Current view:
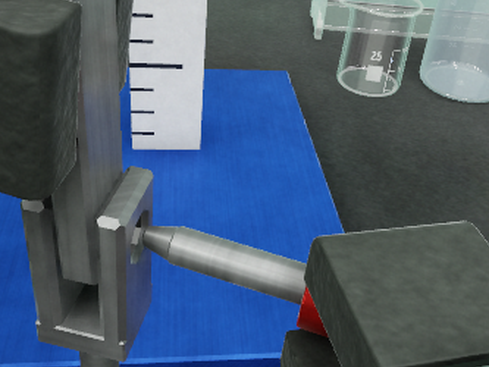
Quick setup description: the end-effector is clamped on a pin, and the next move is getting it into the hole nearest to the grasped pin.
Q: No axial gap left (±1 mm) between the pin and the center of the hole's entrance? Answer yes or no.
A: Yes
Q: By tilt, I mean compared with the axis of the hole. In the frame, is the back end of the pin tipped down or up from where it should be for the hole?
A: down
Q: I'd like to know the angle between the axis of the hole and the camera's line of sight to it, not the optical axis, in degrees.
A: 76
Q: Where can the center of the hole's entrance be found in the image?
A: [139, 236]
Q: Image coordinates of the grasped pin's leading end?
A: [145, 235]
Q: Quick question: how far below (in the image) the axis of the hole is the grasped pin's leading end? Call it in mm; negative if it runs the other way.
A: -0.3
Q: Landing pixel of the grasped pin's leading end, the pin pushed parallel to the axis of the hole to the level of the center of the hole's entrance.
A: [139, 233]
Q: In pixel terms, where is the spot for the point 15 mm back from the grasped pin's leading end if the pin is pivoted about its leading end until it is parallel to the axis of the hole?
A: [259, 261]
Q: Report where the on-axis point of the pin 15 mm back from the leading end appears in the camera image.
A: [256, 269]
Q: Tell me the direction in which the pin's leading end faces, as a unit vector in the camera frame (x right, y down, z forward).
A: [-0.94, -0.27, 0.19]
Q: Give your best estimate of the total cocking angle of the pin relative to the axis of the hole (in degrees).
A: 6
